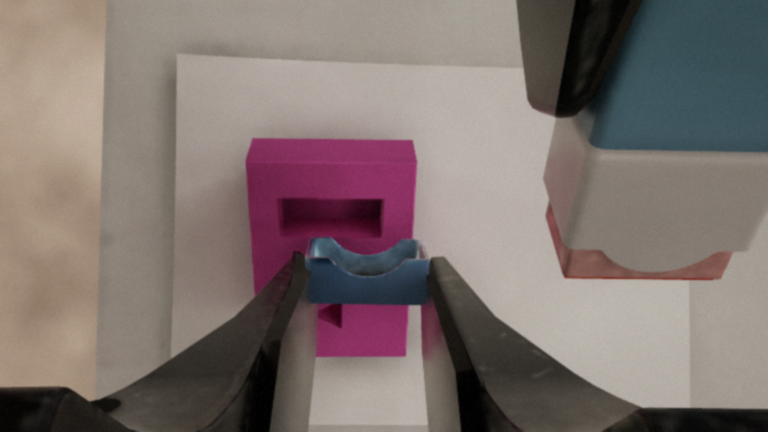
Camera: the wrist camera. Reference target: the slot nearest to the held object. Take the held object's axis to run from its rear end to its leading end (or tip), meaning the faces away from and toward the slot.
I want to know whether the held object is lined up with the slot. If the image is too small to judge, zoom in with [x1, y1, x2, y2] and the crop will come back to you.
[190, 80, 480, 370]
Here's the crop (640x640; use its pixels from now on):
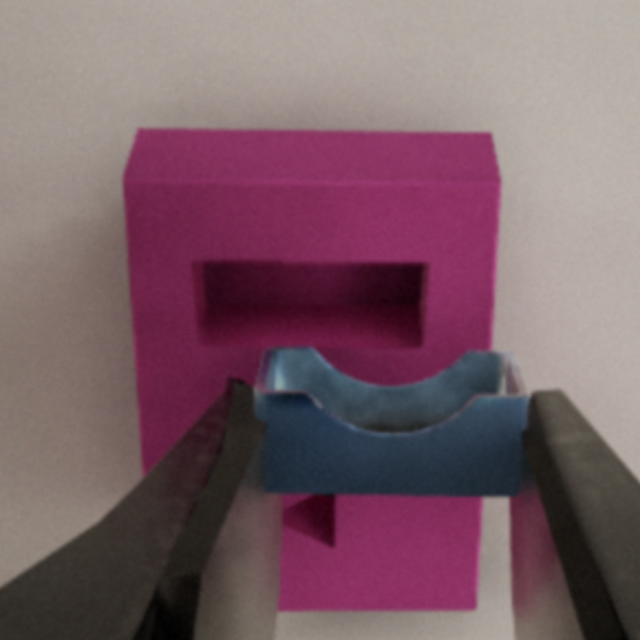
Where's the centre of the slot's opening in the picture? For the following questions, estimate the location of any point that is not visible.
(311, 305)
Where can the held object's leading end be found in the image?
(388, 395)
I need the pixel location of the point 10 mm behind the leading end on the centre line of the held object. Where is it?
(390, 427)
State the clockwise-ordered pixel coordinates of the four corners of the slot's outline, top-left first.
(191, 260), (429, 262), (426, 348), (195, 346)
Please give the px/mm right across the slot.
9.6
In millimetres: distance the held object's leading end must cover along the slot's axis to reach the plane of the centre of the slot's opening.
18.1 mm
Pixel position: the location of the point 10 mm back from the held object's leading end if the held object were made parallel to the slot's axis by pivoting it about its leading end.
(390, 454)
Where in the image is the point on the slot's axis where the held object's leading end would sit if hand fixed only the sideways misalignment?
(306, 397)
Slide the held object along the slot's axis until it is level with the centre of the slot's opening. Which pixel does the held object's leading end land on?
(385, 303)
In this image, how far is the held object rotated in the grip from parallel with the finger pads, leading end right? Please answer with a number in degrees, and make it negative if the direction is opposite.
-1
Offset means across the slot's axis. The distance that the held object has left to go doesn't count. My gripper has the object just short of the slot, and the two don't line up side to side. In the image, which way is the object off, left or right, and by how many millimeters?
Right, 7.7 mm
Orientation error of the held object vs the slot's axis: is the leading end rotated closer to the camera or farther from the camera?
farther
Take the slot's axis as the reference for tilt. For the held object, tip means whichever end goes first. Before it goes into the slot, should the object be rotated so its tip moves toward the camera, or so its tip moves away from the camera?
It should be rotated so its tip moves toward the camera.
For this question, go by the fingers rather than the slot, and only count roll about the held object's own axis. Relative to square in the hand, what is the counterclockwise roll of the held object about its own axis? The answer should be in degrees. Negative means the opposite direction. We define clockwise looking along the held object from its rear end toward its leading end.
-1
